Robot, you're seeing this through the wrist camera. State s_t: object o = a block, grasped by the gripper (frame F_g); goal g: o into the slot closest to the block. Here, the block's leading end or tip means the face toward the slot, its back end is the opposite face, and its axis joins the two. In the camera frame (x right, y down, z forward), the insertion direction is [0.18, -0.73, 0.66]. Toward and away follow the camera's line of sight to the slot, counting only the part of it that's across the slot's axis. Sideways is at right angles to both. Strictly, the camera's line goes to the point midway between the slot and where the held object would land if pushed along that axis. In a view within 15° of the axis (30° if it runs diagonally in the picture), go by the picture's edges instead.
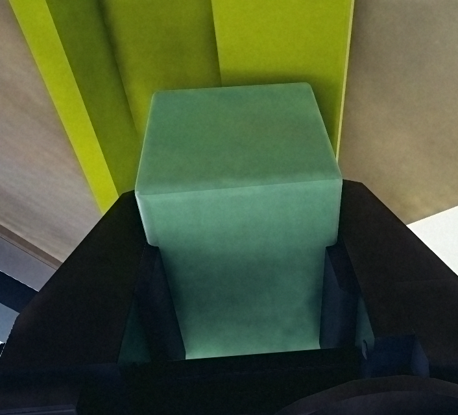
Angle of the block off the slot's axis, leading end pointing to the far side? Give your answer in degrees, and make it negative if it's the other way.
13

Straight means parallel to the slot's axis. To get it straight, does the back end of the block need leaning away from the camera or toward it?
Away from the camera

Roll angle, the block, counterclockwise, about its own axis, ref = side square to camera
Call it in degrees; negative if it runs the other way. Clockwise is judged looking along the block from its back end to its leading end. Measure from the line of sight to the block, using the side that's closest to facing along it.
1

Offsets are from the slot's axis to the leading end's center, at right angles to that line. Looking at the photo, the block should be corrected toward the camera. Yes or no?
Yes

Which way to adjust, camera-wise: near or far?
Near.

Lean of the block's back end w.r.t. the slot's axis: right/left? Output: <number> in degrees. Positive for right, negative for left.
11

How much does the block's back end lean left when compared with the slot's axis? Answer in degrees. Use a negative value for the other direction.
-11
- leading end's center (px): (242, 213)
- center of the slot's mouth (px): (158, 128)
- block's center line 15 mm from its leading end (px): (245, 262)
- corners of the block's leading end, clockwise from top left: (150, 88), (312, 79), (304, 296), (194, 305)
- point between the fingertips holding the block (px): (244, 232)
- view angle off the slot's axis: 45°
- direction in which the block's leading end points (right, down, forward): [-0.08, -0.65, 0.76]
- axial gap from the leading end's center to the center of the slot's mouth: 10 mm
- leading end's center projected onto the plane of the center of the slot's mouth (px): (251, 182)
